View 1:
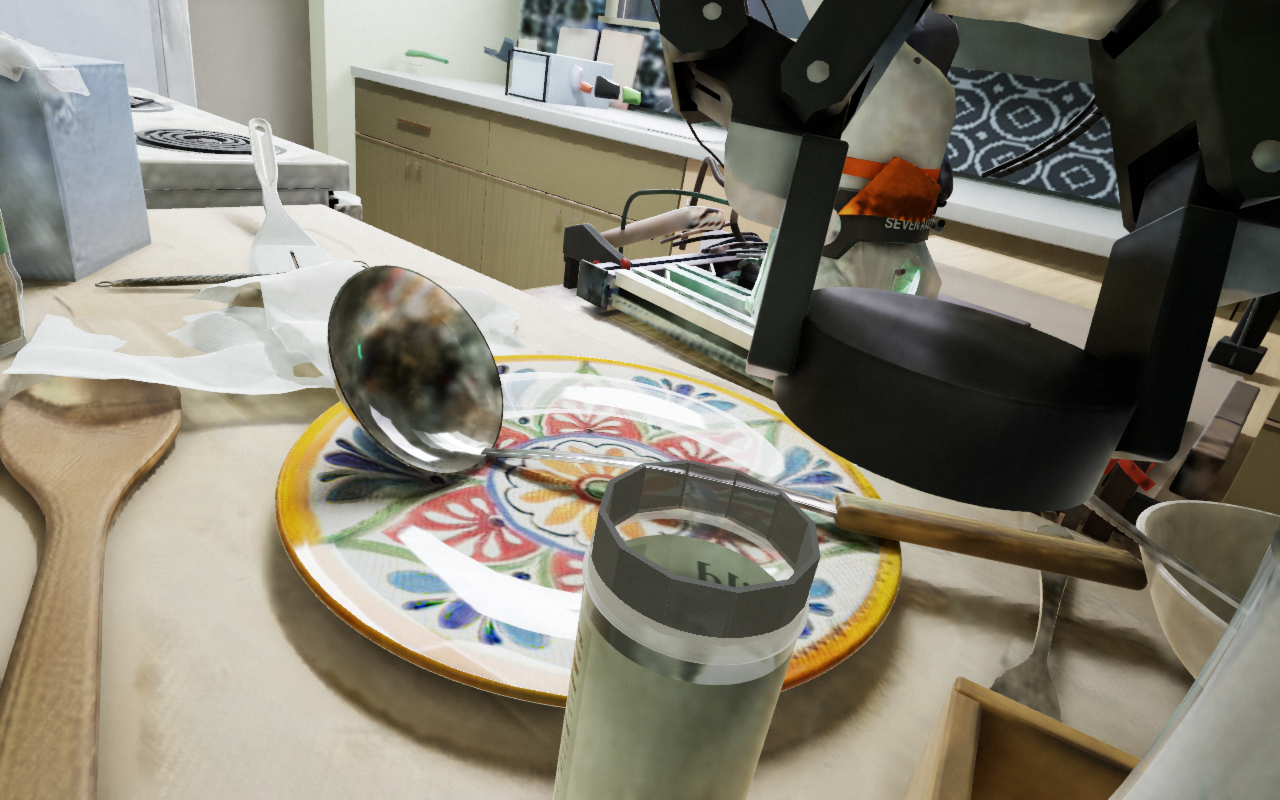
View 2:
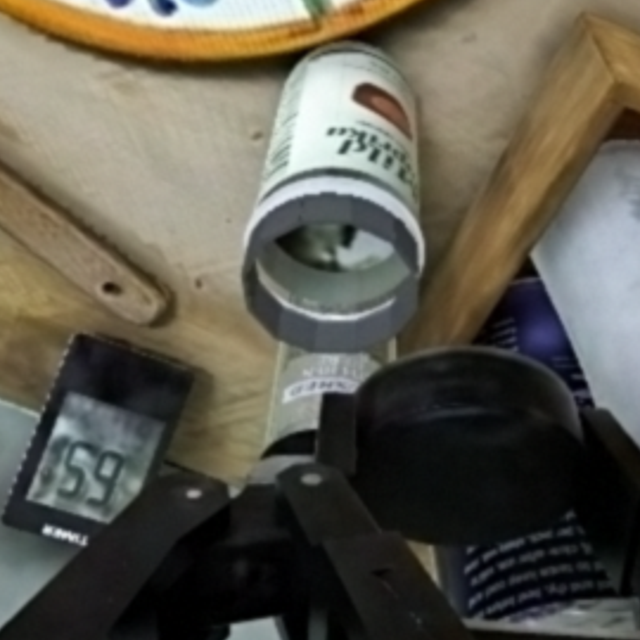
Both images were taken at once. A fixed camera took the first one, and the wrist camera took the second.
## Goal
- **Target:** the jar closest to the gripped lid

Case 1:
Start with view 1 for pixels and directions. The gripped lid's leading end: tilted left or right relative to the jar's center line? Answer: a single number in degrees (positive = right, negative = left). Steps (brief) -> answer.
Leading end at (924, 424)
10 mm back along its center line: (944, 369)
If it were straight, that would be at (943, 369)
The difference has a component of 1.0 px right
At about 6.63 px/mm, that's 1.0 / 6.63 = 0.2 mm
Its tail end leans asin(0.2 / 10) = 1° that way, so its leading end points left
So: -1

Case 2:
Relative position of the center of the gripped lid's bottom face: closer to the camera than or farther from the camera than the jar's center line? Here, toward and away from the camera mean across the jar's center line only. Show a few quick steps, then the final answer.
View 1: leading end at (924, 424), jar at (709, 517)
View 2: leading end at (458, 425), jar at (330, 292)
Let g be the gap along the axis, d the offset away from view 1's camera, and s the offset to the right in view 1
s ≈ 31.9 mm
In view 1 it looks 23.6 mm out along the axis: 0.84 g + 0.53 d - 0.07 s = 23.6
In view 2 it looks 27.3 mm out along the axis: 0.65 g - 0.76 d + 0.07 s = 27.3
Solving: g = 33.5 mm, d = -4.3 mm
So: Closer

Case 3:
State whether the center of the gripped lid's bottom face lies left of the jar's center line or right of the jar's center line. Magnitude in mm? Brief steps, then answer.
Leading end at (924, 424), jar at (709, 517)
Gap along the axis ≈ 33.4 mm
Pushed straight on, it lands at (867, 582)
Its miss has a component of 169.2 px right
Scale that way ≈ 5.3 px/mm
Offset = 169.2 / 5.3 = 31.9 mm
So: 31.9 mm right
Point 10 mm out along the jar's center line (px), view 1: (719, 475)
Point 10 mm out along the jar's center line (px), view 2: (327, 318)
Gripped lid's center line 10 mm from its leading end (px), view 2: (462, 461)
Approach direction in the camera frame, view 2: [0.07, -0.66, 0.74]
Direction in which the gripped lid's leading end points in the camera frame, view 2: [0.06, -0.66, 0.75]
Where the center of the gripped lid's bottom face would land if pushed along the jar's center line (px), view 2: (449, 324)

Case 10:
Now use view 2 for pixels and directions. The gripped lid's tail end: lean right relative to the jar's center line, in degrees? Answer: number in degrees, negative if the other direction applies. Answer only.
1

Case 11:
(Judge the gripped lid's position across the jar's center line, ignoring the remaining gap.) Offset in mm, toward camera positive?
-11.2 mm

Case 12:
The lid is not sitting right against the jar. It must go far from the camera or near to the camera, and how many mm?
Near to the camera, by 11.2 mm.
